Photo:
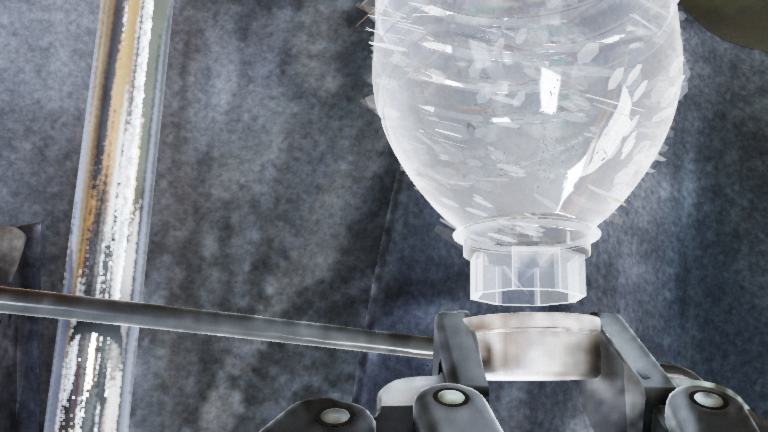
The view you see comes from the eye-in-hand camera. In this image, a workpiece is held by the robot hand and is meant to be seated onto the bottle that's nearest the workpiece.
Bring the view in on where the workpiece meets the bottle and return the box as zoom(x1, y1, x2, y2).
zoom(430, 170, 640, 380)
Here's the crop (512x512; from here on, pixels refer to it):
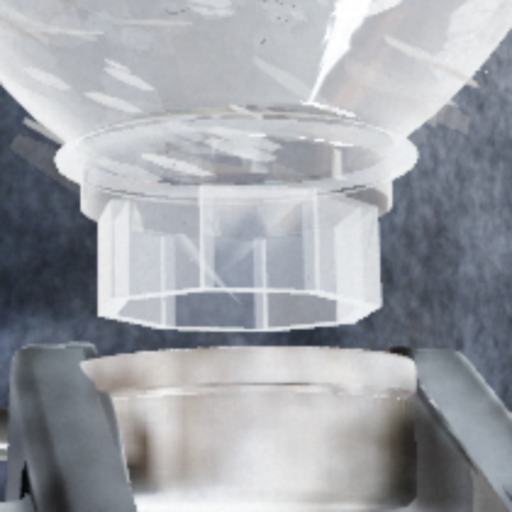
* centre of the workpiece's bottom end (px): (241, 365)
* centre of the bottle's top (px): (236, 311)
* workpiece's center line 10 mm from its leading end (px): (246, 485)
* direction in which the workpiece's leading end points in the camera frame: [0.00, -0.97, 0.24]
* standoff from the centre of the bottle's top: 3.5 mm
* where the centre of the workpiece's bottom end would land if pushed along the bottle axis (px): (240, 324)
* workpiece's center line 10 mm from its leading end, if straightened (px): (243, 485)
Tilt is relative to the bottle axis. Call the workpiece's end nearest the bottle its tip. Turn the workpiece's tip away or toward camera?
away
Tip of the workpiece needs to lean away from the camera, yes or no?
Yes
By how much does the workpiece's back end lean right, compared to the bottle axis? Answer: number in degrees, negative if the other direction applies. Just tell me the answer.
1
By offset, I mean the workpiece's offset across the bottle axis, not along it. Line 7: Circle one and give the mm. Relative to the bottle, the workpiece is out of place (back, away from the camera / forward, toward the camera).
Back, away from the camera, 7.0 mm
